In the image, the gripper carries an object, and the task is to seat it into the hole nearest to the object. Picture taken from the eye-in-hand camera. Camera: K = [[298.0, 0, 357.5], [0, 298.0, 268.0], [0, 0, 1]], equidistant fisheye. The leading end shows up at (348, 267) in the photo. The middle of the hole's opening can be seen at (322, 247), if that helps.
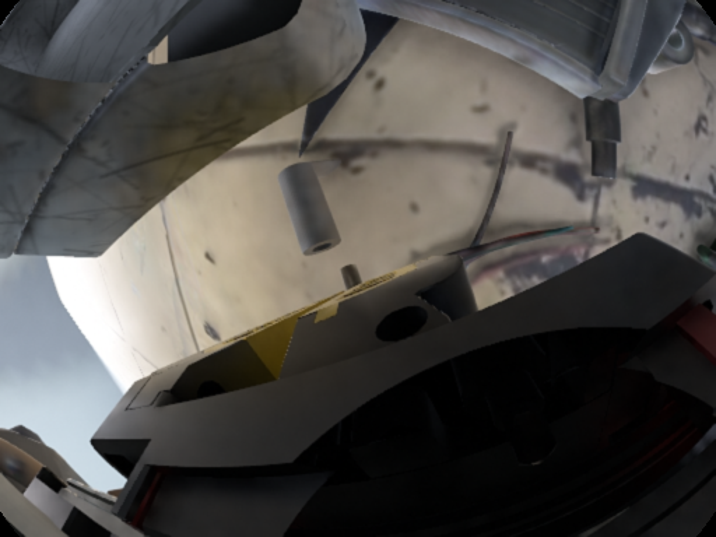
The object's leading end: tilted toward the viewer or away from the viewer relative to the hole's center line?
Away
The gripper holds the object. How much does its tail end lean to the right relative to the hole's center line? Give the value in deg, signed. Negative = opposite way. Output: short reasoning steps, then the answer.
Leading end at (348, 267)
10 mm back along its center line: (356, 292)
If it were straight, that would be at (357, 292)
The difference has a component of 1.3 px to the left
At about 2.73 px/mm, that's 1.3 / 2.73 = 0.5 mm
Its tail end leans asin(0.5 / 10) = 3° that way, so its leading end points to the right
Answer: -3
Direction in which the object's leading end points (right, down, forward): [-0.31, -0.90, 0.30]
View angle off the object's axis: 72°
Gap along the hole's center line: 10.9 mm
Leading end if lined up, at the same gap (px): (332, 274)
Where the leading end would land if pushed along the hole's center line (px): (338, 241)
